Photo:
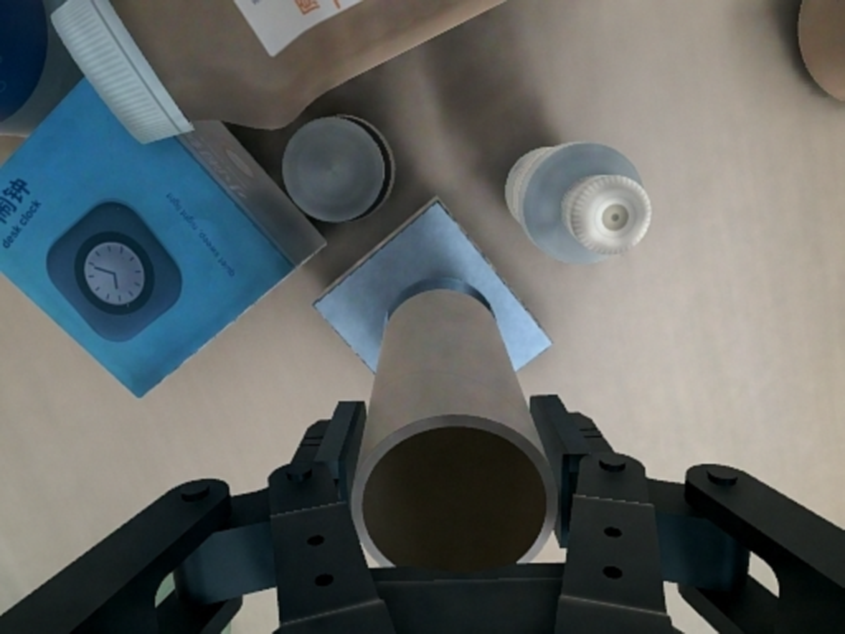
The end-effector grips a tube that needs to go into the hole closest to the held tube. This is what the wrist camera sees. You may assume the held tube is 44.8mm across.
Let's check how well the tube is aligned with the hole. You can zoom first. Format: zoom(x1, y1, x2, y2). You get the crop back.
zoom(180, 224, 590, 634)
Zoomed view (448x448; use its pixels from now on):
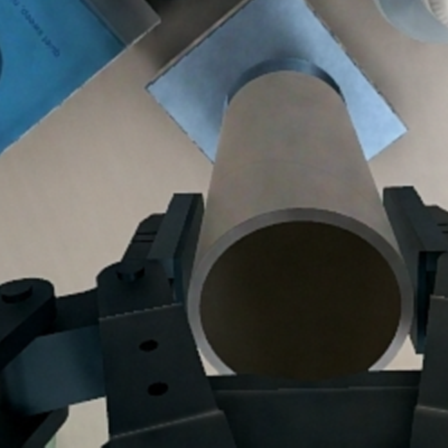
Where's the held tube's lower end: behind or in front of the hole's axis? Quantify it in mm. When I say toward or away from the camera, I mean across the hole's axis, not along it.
1 mm behind
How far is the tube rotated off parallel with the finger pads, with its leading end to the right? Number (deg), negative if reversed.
0
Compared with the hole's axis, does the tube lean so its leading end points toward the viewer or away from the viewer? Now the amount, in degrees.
3° toward
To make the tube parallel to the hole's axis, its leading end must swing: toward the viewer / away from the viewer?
Away
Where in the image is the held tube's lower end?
[286, 133]
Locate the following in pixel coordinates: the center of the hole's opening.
[284, 118]
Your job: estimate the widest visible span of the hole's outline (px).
125
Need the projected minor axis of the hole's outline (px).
119
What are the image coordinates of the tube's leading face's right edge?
[351, 129]
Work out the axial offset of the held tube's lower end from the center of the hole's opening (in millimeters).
15
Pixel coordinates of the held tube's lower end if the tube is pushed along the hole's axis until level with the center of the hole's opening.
[285, 121]
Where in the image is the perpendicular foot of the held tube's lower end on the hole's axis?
[285, 131]
